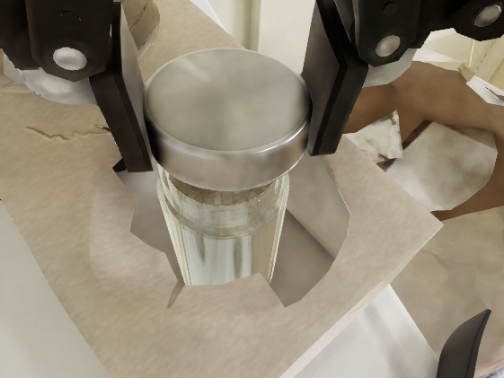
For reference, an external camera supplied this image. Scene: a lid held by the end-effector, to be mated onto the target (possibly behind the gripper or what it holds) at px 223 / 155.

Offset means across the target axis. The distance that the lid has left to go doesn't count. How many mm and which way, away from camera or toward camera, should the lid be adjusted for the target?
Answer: 0.7 mm toward the camera.

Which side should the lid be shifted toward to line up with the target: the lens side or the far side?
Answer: the lens side

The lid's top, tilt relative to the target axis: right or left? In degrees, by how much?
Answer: 0°

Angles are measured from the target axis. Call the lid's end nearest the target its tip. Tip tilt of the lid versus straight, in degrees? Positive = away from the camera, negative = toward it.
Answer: -7°

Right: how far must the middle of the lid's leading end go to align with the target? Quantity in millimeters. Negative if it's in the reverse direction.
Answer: -2.1

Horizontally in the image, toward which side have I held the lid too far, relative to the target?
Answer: The right.
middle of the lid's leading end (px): (229, 131)
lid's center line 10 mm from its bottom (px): (228, 103)
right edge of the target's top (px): (287, 153)
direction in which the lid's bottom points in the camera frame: [-0.08, 0.61, 0.78]
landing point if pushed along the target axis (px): (230, 153)
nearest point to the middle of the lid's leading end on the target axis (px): (222, 133)
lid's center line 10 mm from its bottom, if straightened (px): (229, 106)
